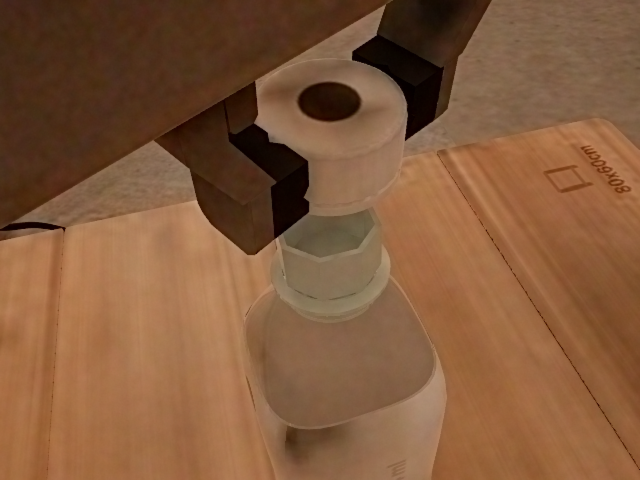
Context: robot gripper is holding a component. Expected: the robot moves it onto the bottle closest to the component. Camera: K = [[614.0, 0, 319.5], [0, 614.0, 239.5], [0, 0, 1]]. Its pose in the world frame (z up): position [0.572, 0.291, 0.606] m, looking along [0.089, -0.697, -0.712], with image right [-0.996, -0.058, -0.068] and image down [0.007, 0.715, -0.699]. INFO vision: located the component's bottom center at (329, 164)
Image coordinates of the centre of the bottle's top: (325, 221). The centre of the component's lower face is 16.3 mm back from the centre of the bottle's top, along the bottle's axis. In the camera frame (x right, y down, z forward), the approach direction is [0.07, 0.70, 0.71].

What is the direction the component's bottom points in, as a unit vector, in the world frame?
[0.06, -0.08, -0.99]
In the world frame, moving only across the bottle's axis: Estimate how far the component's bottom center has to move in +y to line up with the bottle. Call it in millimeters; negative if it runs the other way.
1.3
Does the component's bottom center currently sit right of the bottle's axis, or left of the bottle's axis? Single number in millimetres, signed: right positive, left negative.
1.8
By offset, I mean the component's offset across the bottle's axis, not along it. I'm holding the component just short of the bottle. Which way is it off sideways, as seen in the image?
Right.
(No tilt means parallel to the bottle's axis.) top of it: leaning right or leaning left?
right
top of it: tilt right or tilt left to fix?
left
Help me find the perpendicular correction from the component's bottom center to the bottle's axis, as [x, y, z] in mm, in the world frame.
[1.7, 1.3, 0.0]
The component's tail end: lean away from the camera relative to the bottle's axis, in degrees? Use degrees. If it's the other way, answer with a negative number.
-5
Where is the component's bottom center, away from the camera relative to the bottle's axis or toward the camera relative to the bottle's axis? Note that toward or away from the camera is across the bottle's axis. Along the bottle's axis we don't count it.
away
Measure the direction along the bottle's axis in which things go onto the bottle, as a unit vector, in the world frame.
[0.00, 0.00, -1.00]
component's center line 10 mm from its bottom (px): (329, 129)
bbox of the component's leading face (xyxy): [258, 119, 400, 217]
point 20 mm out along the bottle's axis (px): (320, 155)
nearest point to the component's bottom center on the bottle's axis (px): (321, 168)
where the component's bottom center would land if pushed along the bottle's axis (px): (333, 217)
